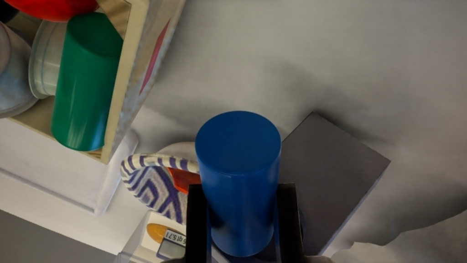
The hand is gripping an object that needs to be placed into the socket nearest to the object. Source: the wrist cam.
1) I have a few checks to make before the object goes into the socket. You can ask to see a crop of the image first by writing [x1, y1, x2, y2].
[140, 73, 330, 263]
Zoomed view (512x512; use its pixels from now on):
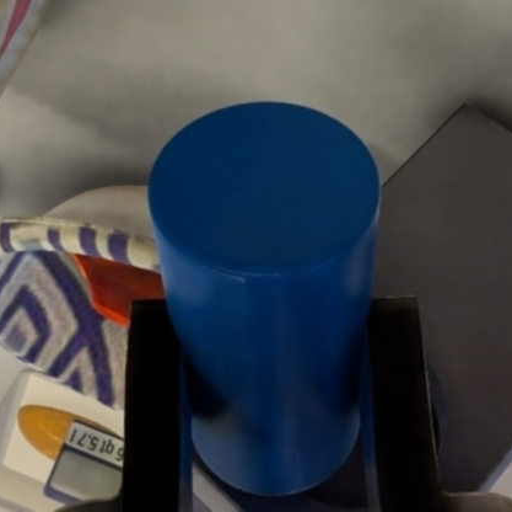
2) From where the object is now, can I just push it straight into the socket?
Not yet. Tilt the object's tail end 9° to the near side, pivoting on its leading end. Move the object 13 mm right and 3 mm to the far side. Then push it straight in.
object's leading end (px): (274, 414)
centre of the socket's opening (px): (349, 408)
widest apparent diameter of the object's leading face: 170 px
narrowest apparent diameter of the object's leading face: 156 px
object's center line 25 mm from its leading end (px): (270, 333)
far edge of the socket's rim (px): (346, 320)
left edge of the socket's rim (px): (254, 408)
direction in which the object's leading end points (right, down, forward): [0.04, 0.69, 0.73]
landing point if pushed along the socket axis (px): (275, 425)
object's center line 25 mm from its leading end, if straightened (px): (267, 357)
